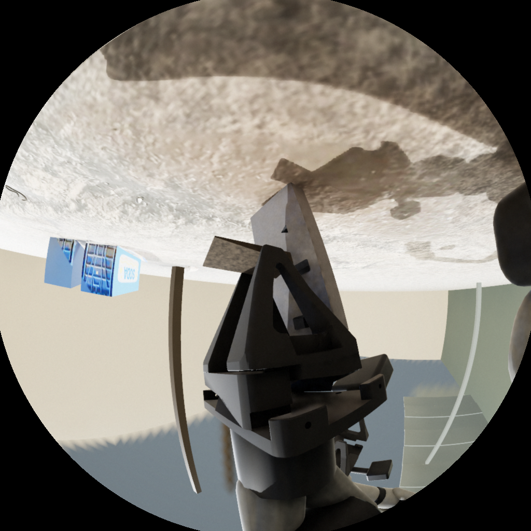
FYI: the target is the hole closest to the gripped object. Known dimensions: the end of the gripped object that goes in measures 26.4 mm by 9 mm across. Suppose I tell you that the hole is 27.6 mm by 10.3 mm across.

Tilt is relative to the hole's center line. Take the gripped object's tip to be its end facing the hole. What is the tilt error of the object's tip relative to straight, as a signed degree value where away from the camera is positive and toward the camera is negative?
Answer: -13°

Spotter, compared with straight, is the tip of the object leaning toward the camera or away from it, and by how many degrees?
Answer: Toward the camera, 13°

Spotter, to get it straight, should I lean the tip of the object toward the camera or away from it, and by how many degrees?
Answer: Away from the camera, 13°

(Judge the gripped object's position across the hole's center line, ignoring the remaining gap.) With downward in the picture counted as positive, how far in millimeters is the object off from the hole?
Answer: -2.3 mm

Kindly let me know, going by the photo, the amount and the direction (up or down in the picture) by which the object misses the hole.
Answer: Up, 2.3 mm

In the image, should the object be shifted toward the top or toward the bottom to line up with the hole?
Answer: Toward the bottom

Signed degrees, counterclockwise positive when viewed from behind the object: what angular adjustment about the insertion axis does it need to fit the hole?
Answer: -4
